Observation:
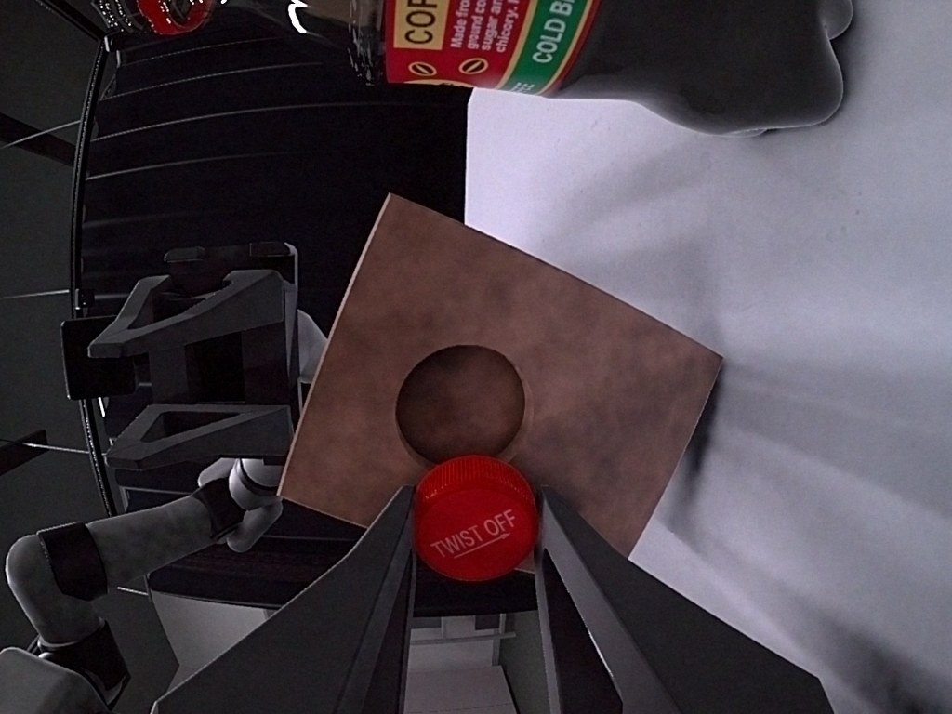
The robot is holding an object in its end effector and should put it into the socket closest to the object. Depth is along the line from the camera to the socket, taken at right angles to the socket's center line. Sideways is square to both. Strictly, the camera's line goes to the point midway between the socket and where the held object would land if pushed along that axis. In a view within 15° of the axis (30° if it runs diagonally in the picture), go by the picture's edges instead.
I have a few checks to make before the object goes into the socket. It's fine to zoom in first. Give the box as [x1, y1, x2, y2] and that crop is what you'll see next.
[200, 280, 620, 700]
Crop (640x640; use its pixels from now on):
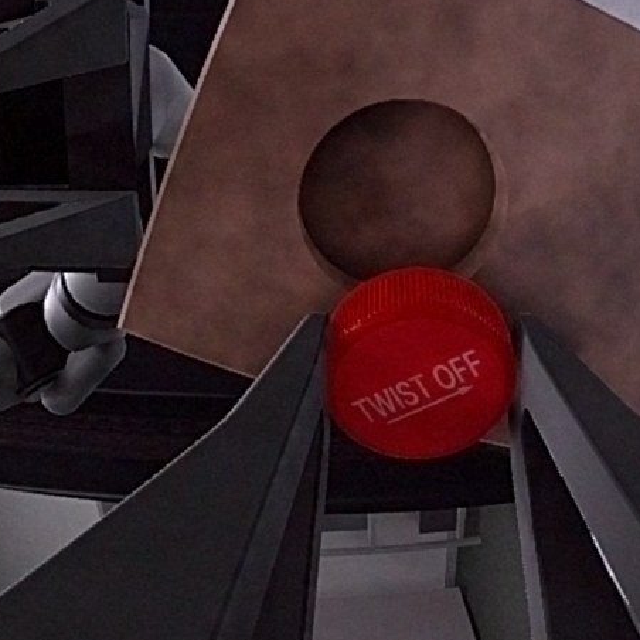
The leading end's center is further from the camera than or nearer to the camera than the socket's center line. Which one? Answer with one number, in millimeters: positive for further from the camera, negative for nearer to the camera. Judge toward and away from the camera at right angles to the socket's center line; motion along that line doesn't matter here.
22.1
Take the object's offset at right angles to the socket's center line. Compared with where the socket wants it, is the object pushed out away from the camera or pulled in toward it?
Pushed out
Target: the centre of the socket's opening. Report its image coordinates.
(405, 205)
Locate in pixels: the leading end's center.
(416, 347)
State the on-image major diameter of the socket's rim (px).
213
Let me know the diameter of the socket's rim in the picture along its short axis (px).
201
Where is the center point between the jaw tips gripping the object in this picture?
(420, 342)
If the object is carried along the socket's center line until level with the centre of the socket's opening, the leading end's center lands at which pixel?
(412, 335)
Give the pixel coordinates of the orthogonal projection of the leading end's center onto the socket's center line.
(409, 213)
